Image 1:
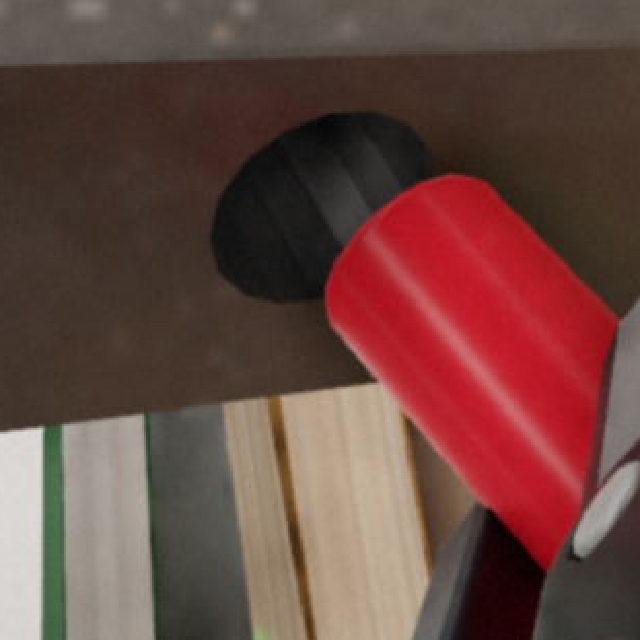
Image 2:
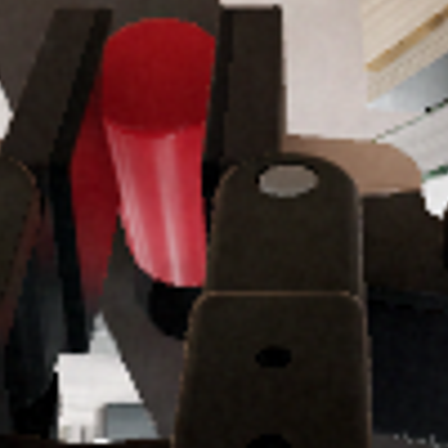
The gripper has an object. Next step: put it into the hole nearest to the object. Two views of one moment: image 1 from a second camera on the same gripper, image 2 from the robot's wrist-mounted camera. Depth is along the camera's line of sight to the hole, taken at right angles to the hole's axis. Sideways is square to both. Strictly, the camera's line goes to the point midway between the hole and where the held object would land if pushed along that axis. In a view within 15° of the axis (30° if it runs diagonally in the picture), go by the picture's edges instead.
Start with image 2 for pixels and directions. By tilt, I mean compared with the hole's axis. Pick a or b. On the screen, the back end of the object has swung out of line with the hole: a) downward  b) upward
b

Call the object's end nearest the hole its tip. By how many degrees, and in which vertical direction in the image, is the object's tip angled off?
15.9° down

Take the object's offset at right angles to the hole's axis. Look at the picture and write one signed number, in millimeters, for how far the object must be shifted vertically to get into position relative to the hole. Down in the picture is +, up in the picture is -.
+5 mm

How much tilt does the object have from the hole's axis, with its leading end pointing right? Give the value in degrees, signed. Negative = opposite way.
+1.7
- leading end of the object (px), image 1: (401, 245)
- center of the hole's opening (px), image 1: (324, 210)
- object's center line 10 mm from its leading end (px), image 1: (487, 340)
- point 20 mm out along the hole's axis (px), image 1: (439, 403)
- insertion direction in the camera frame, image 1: [-0.43, -0.53, 0.73]
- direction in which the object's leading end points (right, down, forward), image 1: [-0.62, -0.59, 0.53]
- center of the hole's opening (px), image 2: (201, 278)
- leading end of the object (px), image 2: (190, 237)
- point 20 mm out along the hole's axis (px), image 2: (192, 253)
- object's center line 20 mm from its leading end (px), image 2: (176, 162)
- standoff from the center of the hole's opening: 4 mm
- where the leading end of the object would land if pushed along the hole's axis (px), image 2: (191, 242)
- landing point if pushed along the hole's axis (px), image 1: (382, 215)

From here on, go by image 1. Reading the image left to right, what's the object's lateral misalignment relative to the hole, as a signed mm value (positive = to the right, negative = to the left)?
+3 mm

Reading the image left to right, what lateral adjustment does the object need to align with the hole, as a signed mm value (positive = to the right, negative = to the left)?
-3 mm
